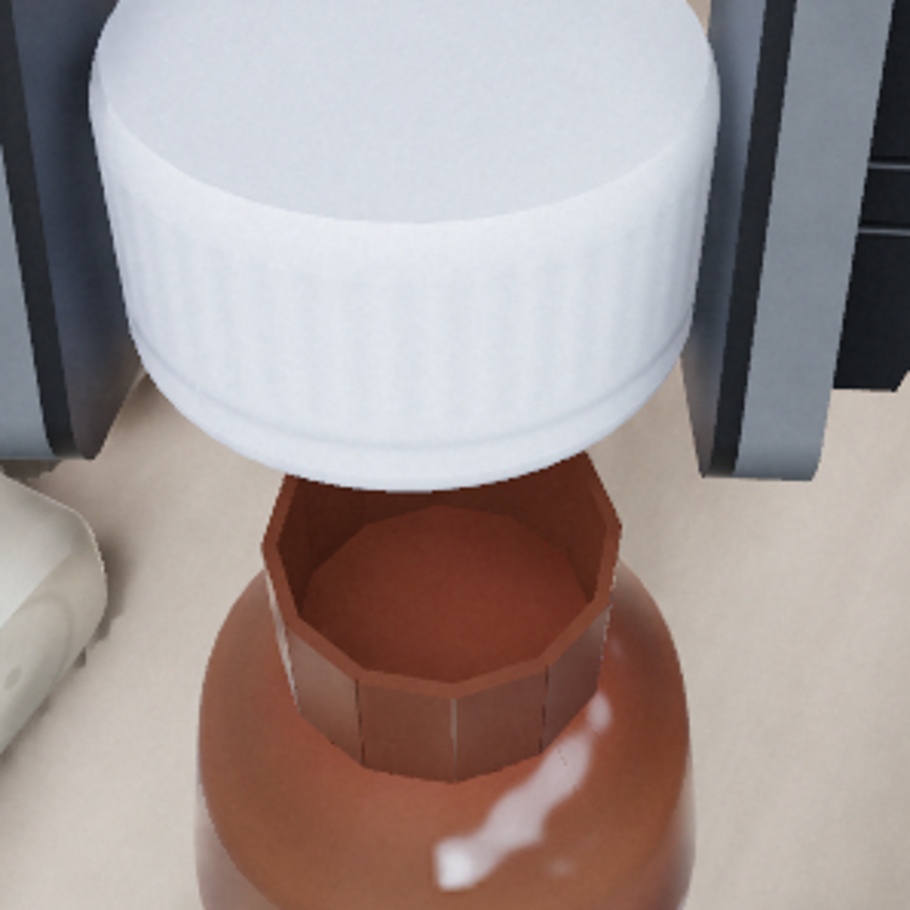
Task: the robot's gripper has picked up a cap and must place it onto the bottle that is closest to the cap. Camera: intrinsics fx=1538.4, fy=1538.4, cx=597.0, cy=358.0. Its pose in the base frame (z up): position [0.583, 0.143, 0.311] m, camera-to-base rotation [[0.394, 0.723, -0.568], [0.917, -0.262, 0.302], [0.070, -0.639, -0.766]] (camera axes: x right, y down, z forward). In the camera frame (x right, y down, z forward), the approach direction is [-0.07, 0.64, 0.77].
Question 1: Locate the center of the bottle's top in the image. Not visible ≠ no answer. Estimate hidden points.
[443, 535]

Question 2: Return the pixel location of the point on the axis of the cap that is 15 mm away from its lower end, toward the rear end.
[412, 118]

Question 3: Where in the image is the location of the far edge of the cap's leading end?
[414, 140]

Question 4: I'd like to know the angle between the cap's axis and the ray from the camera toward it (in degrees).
49.5

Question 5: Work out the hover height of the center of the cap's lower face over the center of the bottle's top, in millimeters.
39

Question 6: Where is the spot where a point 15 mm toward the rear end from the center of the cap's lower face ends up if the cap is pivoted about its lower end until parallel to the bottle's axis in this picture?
[411, 138]

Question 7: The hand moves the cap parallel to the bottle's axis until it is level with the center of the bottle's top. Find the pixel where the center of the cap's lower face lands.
[425, 591]

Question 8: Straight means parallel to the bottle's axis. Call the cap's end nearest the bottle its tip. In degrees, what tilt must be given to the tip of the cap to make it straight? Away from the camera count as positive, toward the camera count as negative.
+7.5°

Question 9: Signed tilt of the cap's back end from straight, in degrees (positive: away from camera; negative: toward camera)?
+7.5°

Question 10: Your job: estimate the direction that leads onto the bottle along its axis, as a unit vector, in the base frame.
[0.00, 0.00, -1.00]

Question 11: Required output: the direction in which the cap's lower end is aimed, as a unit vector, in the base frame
[0.12, -0.04, -0.99]

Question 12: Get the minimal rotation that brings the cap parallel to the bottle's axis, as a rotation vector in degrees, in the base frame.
[3, 7, 0]

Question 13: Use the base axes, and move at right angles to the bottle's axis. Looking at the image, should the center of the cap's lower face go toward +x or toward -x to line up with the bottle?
-x

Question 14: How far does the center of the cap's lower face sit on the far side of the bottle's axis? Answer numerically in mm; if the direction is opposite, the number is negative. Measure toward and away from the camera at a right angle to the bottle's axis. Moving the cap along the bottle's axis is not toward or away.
-6

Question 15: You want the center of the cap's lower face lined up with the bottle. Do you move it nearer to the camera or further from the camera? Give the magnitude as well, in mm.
6 mm further
